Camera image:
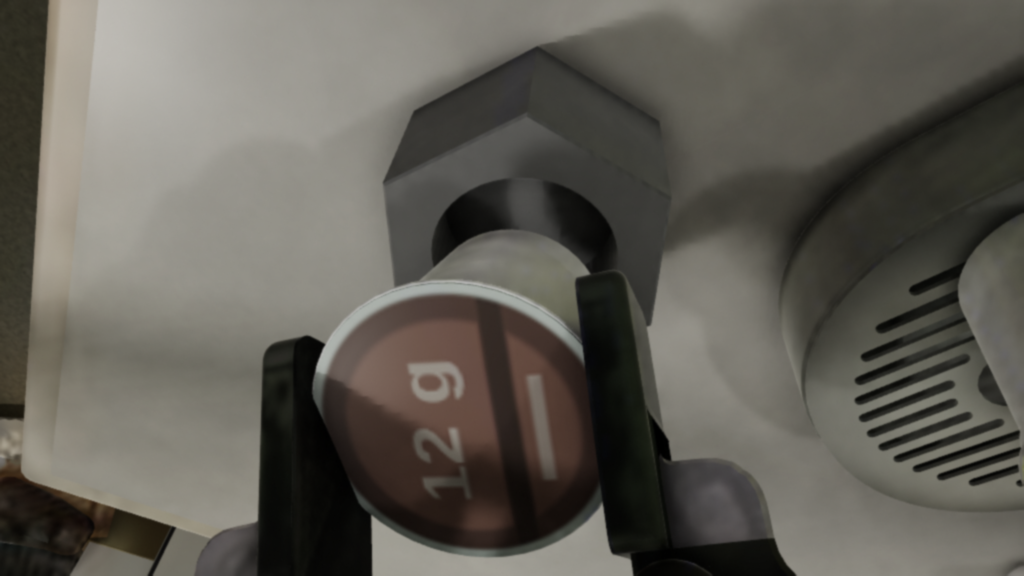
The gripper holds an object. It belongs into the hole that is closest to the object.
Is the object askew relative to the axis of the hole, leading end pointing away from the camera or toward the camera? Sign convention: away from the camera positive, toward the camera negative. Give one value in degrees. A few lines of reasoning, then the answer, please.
Leading end at (515, 311)
30 mm back along its center line: (484, 381)
If it were straight, that would be at (502, 420)
The difference has a component of 31.7 px toward the camera
At about 4.0 px/mm, that's 31.7 / 4.0 = 7.9 mm
Its back end leans asin(7.9 / 30) = 15° that way, so its leading end points away from the camera
Answer: 15
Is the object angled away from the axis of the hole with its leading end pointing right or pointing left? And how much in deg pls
right, 8 degrees
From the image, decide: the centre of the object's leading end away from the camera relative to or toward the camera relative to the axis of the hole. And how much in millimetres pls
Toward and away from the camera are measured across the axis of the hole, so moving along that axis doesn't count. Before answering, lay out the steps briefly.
Leading end at (515, 311), hole at (523, 259)
Gap along the axis ≈ 10.3 mm
Pushed straight in, it lands at (519, 281)
Its miss has a component of 21.8 px away from the camera
Scale that way ≈ 3.72 px/mm
Offset = 21.8 / 3.72 = 5.9 mm
Answer: away, 5.9 mm
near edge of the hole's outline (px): (533, 178)
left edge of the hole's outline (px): (431, 248)
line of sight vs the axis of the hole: 36 degrees
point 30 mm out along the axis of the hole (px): (512, 356)
